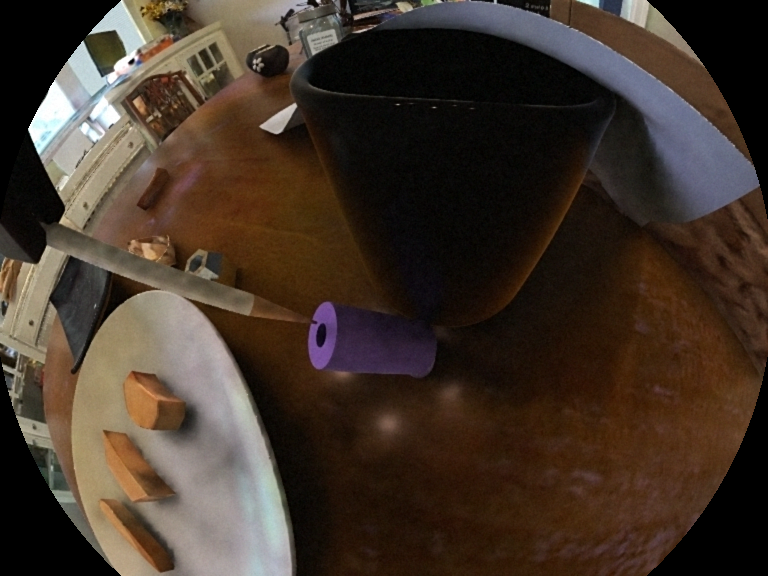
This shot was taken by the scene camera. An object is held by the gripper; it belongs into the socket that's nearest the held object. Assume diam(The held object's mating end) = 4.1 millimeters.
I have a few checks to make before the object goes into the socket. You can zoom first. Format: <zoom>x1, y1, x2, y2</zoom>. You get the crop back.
<zoom>210, 260, 340, 390</zoom>
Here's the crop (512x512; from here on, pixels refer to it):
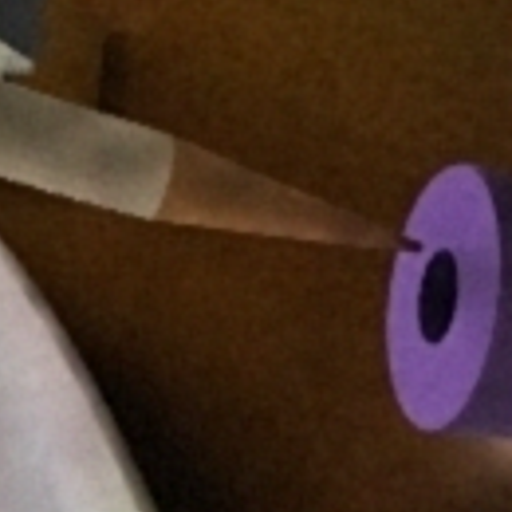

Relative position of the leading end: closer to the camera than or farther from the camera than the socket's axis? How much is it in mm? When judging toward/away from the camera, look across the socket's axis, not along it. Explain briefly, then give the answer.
Leading end at (420, 248), socket at (437, 296)
Gap along the axis ≈ 1.8 mm
Pushed straight in, it lands at (442, 251)
Its miss has a component of 1.5 px farther from the camera
Scale that way ≈ 5.26 px/mm
Offset = 1.5 / 5.26 = 0.3 mm
Final answer: 0.3 mm farther

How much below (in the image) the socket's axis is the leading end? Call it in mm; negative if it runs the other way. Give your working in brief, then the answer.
Leading end at (420, 248), socket at (437, 296)
Gap along the axis ≈ 1.8 mm
Pushed straight in, it lands at (442, 251)
Its miss has a component of 44.9 px up in the image
Scale that way ≈ 13.2 px/mm
Offset = 44.9 / 13.2 = 3.4 mm
Final answer: -3.4

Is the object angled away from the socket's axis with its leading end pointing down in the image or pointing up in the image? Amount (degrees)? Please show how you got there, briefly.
Leading end at (420, 248)
20 mm back along its center line: (170, 179)
If it were straight, that would be at (159, 198)
The difference has a component of 20.0 px up in the image
At about 14.87 px/mm, that's 20.0 / 14.87 = 1.3 mm
Its rear end leans asin(1.3 / 20) = 4° that way, so its leading end points down in the image
Final answer: 4° down

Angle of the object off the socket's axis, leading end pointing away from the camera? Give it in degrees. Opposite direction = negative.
7

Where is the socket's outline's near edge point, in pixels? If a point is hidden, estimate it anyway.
(457, 300)

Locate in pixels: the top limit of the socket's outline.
(444, 248)

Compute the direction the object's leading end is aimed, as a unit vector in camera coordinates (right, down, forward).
[0.71, 0.29, 0.65]

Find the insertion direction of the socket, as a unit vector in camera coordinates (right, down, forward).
[0.79, 0.21, 0.57]

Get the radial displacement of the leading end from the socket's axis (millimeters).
3.4
